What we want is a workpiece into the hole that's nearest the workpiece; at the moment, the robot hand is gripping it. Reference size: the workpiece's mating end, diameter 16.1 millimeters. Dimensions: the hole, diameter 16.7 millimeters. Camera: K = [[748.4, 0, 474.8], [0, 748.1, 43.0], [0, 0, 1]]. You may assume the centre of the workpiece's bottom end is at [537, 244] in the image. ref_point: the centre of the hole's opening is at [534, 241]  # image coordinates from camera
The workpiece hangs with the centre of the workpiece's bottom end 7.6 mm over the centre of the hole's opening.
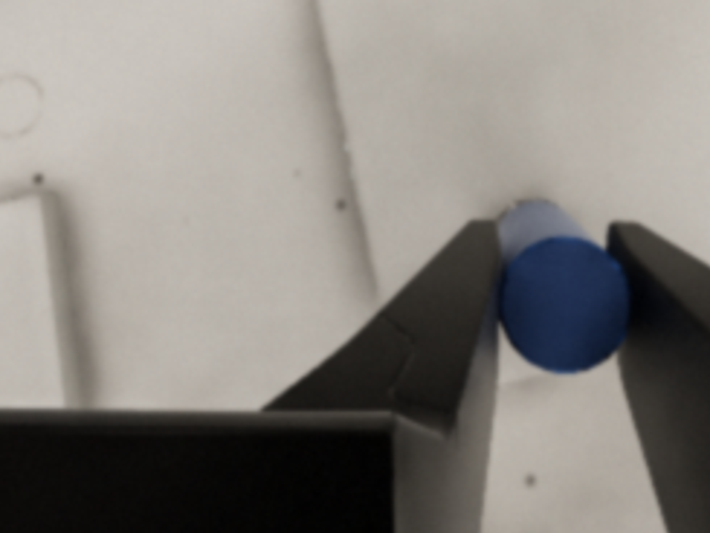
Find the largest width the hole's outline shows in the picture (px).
89 px
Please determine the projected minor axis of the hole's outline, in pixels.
86 px
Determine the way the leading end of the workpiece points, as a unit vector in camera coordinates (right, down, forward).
[0.02, 0.12, 0.99]
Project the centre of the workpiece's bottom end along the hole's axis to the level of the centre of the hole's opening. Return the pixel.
[534, 242]
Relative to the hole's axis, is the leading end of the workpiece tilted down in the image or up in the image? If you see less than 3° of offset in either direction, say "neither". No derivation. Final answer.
up
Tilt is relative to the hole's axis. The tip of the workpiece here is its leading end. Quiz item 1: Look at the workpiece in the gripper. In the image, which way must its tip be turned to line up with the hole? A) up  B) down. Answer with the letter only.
B
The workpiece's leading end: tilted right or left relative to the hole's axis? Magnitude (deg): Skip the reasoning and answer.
right, 1°
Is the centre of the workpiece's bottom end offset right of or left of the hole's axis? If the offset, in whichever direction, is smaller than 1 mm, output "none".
none
